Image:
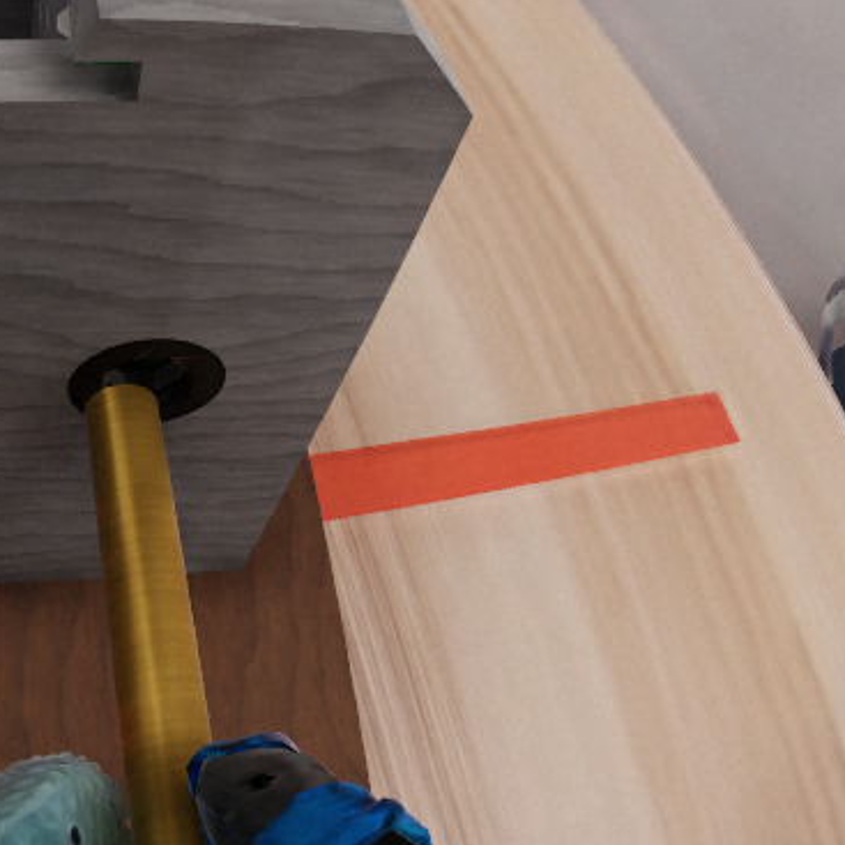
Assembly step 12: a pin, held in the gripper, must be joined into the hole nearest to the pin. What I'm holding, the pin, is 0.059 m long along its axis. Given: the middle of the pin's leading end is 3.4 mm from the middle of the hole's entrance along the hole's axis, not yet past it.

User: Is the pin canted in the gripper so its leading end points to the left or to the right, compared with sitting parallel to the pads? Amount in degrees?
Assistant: 0.5° left

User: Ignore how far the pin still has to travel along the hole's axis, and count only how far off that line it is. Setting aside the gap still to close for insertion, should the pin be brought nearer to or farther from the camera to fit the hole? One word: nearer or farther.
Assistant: farther

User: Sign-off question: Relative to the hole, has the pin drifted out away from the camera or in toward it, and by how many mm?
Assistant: In toward the camera, 1.9 mm

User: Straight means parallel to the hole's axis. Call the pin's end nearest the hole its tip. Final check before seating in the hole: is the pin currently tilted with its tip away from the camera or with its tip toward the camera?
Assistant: It is tilted with its tip 8.0° away from the camera.

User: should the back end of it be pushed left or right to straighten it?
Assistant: left

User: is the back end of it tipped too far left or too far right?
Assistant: right
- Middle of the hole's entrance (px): (147, 383)
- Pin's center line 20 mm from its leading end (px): (142, 562)
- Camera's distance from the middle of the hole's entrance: 11.2 cm
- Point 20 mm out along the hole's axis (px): (164, 547)
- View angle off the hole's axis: 58.3°
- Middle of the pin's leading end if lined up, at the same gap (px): (150, 409)
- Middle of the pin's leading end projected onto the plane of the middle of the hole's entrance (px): (118, 377)
